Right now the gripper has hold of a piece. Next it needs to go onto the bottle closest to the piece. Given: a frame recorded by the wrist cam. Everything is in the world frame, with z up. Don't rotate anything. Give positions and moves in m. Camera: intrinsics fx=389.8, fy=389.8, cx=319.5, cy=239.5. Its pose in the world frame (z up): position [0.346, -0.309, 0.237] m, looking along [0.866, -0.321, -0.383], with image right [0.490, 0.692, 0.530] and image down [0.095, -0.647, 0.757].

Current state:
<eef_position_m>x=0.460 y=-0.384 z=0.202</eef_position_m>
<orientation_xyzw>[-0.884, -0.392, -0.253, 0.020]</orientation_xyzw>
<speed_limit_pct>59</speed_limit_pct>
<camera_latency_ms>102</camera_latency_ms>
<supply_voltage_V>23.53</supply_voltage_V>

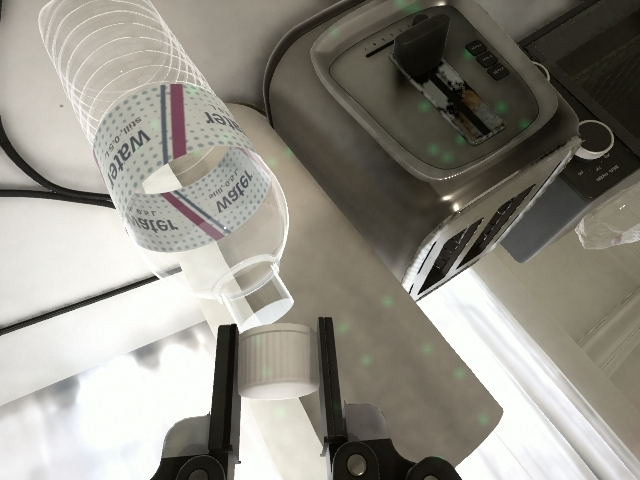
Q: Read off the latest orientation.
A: [-0.884, -0.392, -0.253, 0.020]

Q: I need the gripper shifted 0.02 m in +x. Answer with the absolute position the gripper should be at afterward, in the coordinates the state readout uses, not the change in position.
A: x=0.480 y=-0.384 z=0.202
